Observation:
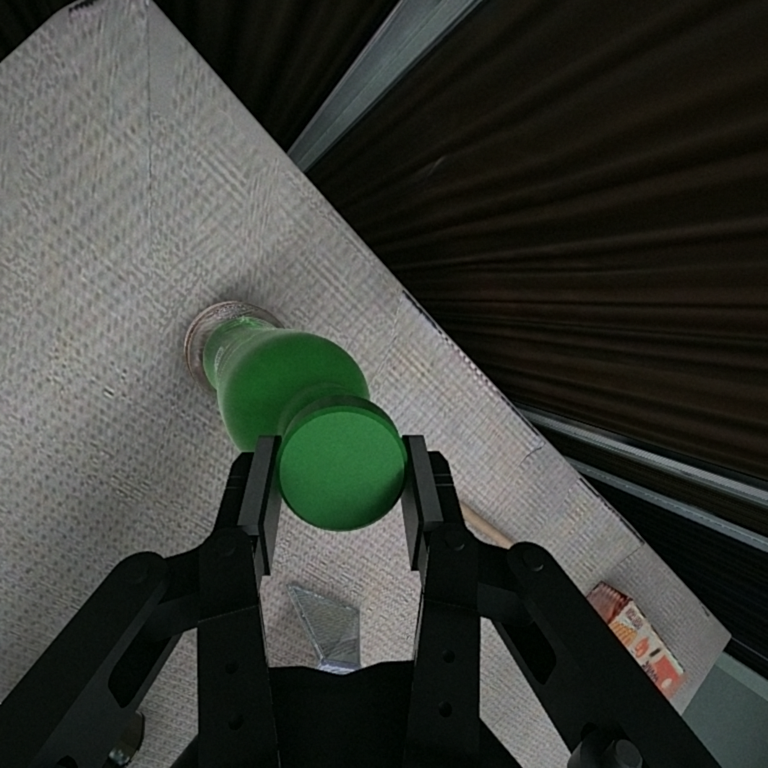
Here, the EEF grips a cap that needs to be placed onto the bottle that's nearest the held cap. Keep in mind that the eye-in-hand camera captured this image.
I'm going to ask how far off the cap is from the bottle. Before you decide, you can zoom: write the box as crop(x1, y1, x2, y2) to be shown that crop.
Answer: crop(220, 320, 440, 540)
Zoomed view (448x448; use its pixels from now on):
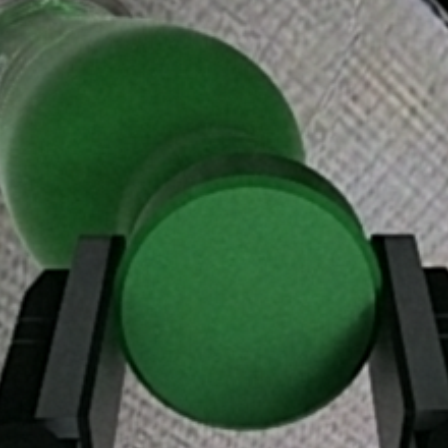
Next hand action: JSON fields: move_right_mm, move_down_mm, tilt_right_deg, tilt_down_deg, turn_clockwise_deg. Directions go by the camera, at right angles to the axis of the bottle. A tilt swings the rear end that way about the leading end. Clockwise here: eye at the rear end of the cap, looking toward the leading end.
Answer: {"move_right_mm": 0.1, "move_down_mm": -3.0, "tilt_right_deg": 18, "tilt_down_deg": 0, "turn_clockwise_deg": 0}
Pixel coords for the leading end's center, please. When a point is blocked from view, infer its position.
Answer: [249, 270]
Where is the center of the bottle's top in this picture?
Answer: [230, 236]
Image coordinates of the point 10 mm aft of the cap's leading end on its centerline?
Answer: [249, 292]
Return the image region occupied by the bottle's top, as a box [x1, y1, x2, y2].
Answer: [135, 143, 318, 327]
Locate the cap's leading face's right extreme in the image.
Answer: [369, 266]
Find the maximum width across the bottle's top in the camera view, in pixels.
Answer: 193
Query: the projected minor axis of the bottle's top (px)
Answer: 172
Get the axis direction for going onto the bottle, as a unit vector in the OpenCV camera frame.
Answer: [-0.40, -0.18, 0.90]
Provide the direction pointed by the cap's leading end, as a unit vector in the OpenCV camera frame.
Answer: [-0.09, -0.19, 0.98]
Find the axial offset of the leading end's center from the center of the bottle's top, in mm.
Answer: 10.1
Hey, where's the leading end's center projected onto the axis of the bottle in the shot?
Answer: [249, 253]
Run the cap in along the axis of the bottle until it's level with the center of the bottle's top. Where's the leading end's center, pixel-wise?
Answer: [230, 252]
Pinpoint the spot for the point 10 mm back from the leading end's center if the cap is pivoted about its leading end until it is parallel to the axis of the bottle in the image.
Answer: [269, 290]
